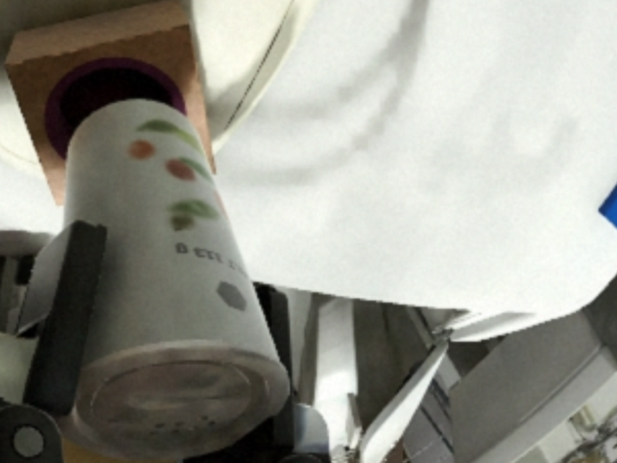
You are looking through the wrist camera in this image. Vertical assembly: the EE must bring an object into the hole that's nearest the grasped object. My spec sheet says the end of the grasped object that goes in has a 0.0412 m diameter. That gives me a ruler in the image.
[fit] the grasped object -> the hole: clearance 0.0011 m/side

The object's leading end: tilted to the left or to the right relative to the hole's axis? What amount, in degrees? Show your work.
Leading end at [135, 159]
50 mm back along its center line: [151, 275]
If it were straight, that would be at [149, 284]
The difference has a component of 3.0 px to the right
At about 4.42 px/mm, that's 3.0 / 4.42 = 0.7 mm
Its tail end leans asin(0.7 / 50) = 1° that way, so its leading end points to the left
Answer: left, 1°
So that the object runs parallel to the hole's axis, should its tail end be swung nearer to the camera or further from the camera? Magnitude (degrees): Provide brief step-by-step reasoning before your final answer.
If it were straight, the object would be seen about 36° from end-on
It's seen about 33° from end-on
Its tail end leans 36 - 33 = 3° nearer to the camera, so its leading end points further from the camera
Answer: further, 3°
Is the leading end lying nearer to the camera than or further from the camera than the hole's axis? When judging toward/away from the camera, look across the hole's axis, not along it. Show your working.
Leading end at [135, 159], hole at [115, 121]
Gap along the axis ≈ 30.4 mm
Pushed straight in, it lands at [129, 108]
Its miss has a component of 11.6 px nearer to the camera
Scale that way ≈ 2.39 px/mm
Offset = 11.6 / 2.39 = 4.9 mm
Answer: nearer
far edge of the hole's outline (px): [120, 169]
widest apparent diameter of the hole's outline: 121 px
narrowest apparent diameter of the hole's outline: 102 px
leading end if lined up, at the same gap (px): [118, 173]
